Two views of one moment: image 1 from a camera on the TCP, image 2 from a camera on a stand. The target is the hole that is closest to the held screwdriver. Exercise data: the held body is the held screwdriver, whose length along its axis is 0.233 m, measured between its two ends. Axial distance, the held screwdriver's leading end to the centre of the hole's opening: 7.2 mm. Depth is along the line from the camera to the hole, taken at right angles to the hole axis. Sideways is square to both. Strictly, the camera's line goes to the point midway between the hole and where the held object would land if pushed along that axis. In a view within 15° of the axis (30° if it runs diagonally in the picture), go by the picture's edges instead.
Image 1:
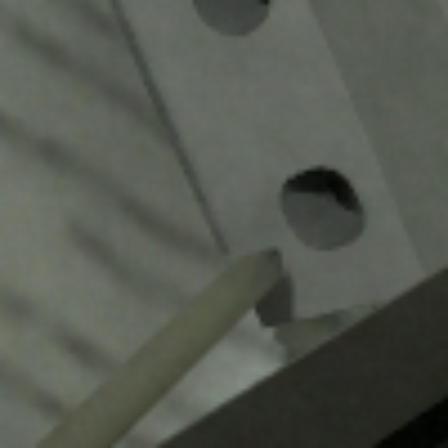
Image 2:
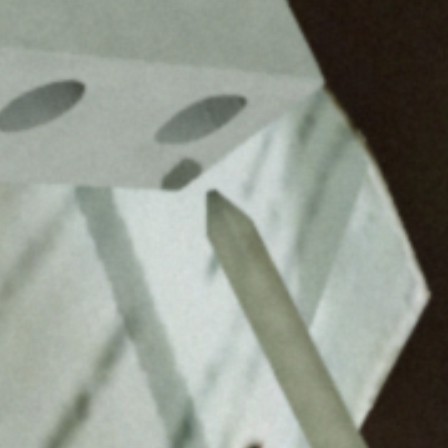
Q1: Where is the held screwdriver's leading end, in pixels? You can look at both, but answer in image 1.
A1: (276, 251)

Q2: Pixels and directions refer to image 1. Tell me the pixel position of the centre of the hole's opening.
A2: (322, 209)

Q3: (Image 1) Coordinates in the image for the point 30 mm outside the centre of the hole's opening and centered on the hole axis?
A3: (214, 307)

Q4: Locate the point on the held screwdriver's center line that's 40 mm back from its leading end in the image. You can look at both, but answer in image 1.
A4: (130, 393)

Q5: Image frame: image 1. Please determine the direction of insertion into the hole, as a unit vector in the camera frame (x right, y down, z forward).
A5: [0.56, -0.38, 0.74]

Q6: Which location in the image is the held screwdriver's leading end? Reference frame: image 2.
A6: (210, 191)

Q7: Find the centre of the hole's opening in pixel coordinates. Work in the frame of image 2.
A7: (200, 119)

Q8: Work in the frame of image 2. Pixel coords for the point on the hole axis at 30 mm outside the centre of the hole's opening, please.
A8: (305, 345)

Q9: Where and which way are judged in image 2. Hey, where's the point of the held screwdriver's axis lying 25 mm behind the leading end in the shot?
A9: (303, 376)

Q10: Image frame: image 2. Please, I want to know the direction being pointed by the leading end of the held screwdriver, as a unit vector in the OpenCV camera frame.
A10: [-0.40, -0.84, 0.37]

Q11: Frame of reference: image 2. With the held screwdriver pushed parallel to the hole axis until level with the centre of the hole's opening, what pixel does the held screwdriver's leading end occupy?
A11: (186, 138)

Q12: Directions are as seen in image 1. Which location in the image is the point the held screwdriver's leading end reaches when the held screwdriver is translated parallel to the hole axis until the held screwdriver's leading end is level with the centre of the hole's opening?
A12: (301, 229)

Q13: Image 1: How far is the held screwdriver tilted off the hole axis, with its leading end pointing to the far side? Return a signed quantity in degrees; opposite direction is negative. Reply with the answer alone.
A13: 1

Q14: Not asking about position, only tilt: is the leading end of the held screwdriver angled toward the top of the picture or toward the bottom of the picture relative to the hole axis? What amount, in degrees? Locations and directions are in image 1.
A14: up, 1°

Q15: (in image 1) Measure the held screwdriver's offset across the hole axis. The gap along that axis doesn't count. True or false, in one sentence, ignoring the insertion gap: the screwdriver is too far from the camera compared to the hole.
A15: True, it is too far from the camera.

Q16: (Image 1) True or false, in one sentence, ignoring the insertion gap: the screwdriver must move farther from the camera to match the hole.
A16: False, it must not move farther from the camera.
